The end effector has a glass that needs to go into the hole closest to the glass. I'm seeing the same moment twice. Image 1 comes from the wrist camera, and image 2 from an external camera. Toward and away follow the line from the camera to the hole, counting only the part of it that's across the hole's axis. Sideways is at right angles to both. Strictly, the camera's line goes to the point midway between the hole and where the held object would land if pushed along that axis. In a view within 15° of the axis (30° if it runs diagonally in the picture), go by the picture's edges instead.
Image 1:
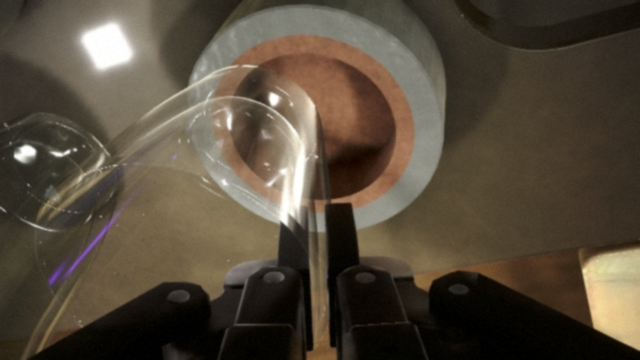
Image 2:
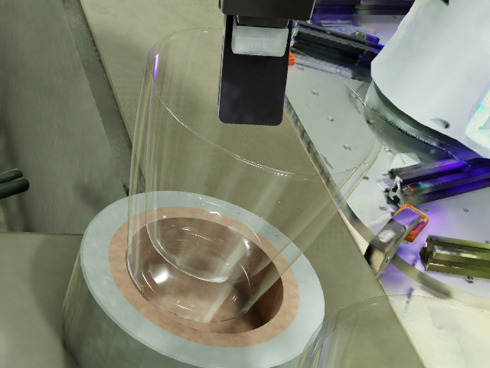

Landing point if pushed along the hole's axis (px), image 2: x=182, y=298
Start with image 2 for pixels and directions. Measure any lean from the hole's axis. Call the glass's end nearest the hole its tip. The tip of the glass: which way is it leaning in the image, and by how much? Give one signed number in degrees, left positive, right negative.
2°
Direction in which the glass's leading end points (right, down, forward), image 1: [0.17, -0.60, 0.78]
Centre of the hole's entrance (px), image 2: x=205, y=272
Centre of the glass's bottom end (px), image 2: x=191, y=275
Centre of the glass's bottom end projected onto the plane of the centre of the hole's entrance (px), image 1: x=262, y=109
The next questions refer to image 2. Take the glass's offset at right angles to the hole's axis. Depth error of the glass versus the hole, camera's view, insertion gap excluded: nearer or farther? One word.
nearer
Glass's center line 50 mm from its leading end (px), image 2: x=240, y=163
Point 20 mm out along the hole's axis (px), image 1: x=300, y=162
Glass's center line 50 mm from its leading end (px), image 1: x=210, y=221
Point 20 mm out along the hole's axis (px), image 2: x=222, y=231
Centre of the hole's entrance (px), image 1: x=311, y=131
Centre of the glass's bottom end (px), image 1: x=254, y=125
